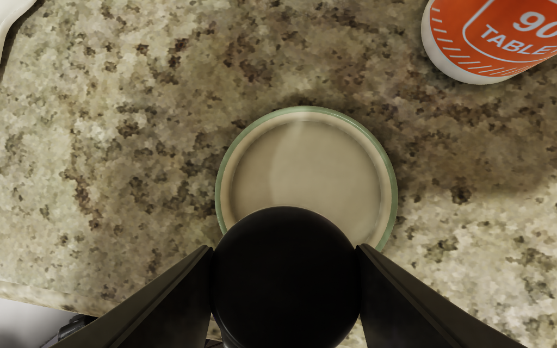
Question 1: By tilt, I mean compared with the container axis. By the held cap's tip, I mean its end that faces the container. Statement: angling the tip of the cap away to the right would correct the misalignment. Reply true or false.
true
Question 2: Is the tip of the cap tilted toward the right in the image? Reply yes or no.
no
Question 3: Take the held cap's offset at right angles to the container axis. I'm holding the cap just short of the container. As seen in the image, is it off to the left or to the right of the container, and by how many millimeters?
To the left, 4.7 mm
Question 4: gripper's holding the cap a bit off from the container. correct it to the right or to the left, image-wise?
to the right
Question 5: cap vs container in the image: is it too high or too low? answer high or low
low
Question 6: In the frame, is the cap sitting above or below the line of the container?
Below
